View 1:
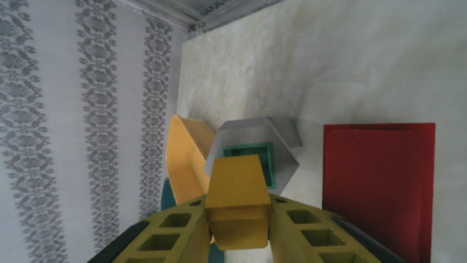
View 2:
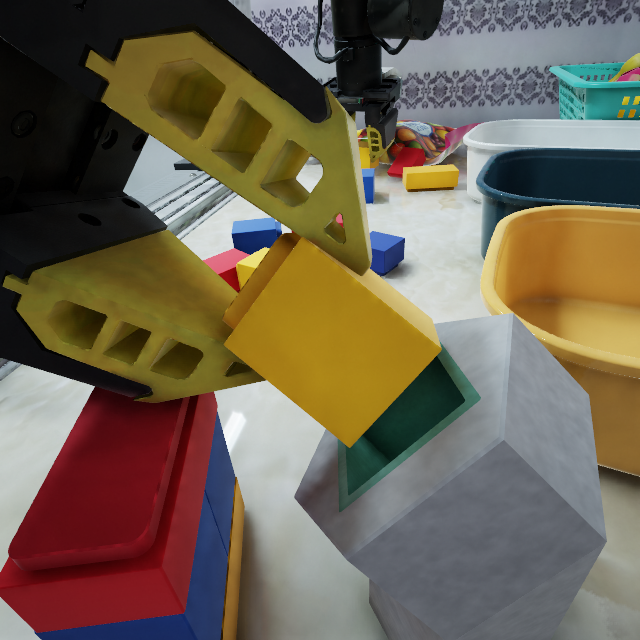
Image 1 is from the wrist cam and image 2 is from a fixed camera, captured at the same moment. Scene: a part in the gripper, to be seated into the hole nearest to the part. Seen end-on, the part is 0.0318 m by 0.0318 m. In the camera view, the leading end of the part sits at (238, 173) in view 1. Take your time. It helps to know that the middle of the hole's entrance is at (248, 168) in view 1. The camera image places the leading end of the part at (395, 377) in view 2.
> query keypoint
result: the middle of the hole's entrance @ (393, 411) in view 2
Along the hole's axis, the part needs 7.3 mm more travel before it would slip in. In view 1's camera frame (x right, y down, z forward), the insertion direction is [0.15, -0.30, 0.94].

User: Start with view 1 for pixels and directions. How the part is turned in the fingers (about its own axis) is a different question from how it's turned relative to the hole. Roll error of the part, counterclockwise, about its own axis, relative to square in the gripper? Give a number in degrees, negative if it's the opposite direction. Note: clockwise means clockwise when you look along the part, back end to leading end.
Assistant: +5
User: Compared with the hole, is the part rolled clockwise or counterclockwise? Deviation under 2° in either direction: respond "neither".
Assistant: Clockwise
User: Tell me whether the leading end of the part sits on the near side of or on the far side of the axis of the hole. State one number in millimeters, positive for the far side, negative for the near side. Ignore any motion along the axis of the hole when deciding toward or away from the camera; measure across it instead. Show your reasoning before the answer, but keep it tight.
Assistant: View 1: leading end at (238, 173), hole at (248, 168)
View 2: leading end at (395, 377), hole at (393, 411)
Let g be the gap along the axis, d the offset away from view 1's camera, and s the offset to the right in view 1
s ≈ -7.1 mm
In view 1 it looks 4.5 mm out along the axis: 0.53 g + 0.85 d + 0.05 s = 4.5
In view 2 it looks 5.4 mm out along the axis: 0.9 g + 0.38 d + 0.22 s = 5.4
Solving: g = 7.2 mm, d = 1.2 mm
Answer: +1.2
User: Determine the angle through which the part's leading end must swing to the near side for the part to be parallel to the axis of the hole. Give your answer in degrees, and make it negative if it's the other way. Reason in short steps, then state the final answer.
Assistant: Leading end at (238, 173)
30 mm back along its center line: (239, 210)
If it were straight, that would be at (231, 203)
The difference has a component of 5.8 px to the far side
At about 1.38 px/mm, that's 5.8 / 1.38 = 4.2 mm
Its back end leans asin(4.2 / 30) = 8° that way, so its leading end points to the near side
Answer: -8
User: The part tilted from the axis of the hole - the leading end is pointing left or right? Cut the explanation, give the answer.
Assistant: Left
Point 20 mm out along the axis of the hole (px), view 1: (246, 184)
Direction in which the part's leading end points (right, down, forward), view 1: [0.00, -0.45, 0.89]
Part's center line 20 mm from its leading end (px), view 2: (335, 328)
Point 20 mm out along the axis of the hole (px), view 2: (340, 362)
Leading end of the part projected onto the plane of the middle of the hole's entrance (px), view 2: (414, 395)
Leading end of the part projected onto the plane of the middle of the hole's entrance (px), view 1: (239, 167)
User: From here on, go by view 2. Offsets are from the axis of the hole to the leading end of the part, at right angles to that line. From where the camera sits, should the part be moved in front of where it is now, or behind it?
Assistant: behind
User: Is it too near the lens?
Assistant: Yes
